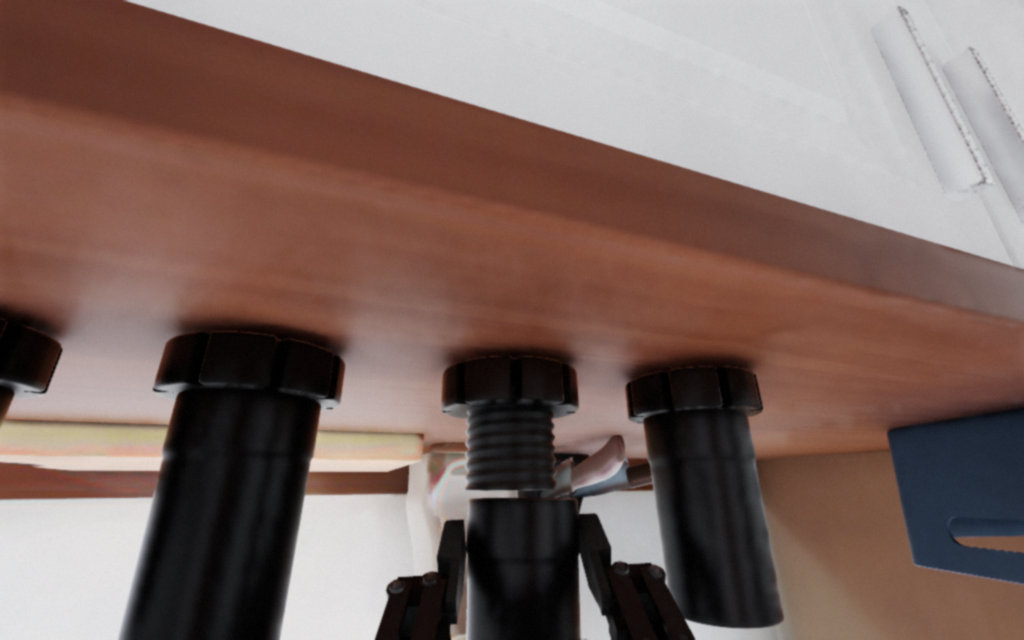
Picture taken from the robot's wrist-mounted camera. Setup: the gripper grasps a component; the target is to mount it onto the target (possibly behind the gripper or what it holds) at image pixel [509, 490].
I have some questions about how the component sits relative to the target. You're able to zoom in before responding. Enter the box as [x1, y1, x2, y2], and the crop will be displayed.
[430, 430, 640, 640]
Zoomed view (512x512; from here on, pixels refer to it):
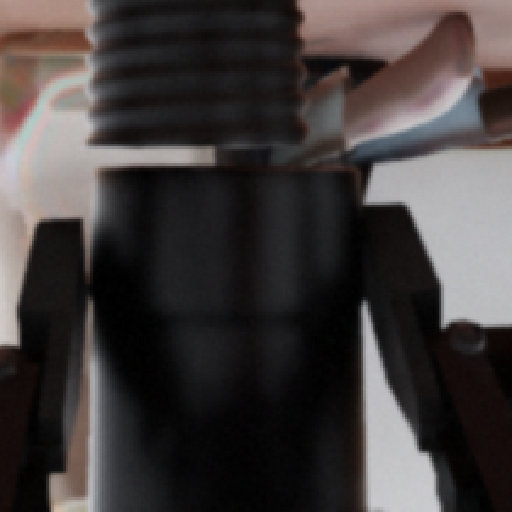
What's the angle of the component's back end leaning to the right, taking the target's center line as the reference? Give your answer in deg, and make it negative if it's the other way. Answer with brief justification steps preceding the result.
Leading end at [226, 166]
30 mm back along its center line: [227, 379]
If it were straight, that would be at [230, 379]
The difference has a component of 2.9 px to the left
At about 6.55 px/mm, that's 2.9 / 6.55 = 0.4 mm
Its back end leans asin(0.4 / 30) = 1° that way, so its leading end points to the right
Final answer: -1
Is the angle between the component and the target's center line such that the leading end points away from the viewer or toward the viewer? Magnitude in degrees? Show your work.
If it were straight, the component would be seen about 91° from end-on
It's seen about 91° from end-on
Its back end leans 91 - 91 = 0°
Final answer: 0°
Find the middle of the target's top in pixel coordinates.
[194, 147]
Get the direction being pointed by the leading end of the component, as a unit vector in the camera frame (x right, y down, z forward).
[0.00, -0.93, 0.37]
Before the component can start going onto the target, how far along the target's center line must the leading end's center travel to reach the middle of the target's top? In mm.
3.0 mm
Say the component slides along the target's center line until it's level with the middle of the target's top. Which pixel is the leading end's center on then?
[226, 147]
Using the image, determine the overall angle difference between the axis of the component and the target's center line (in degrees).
1°
